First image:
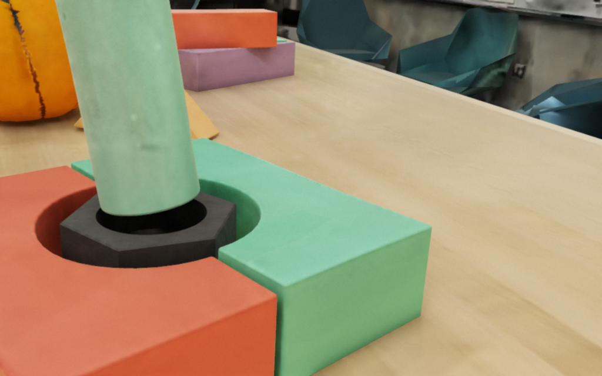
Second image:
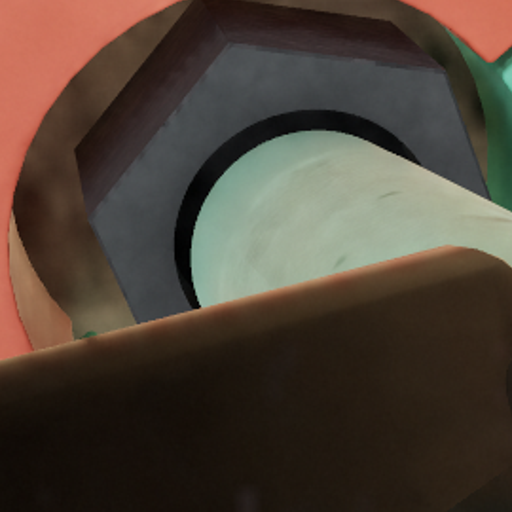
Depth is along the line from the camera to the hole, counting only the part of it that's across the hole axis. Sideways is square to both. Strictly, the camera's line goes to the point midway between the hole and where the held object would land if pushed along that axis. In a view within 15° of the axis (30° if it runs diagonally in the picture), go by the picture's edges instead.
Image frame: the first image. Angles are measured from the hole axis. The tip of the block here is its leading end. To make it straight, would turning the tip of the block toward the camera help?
No

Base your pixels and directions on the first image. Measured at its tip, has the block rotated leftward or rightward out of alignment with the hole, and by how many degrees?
Rightward, 8°

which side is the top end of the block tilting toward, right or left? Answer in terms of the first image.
left

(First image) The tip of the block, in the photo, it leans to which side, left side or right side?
right
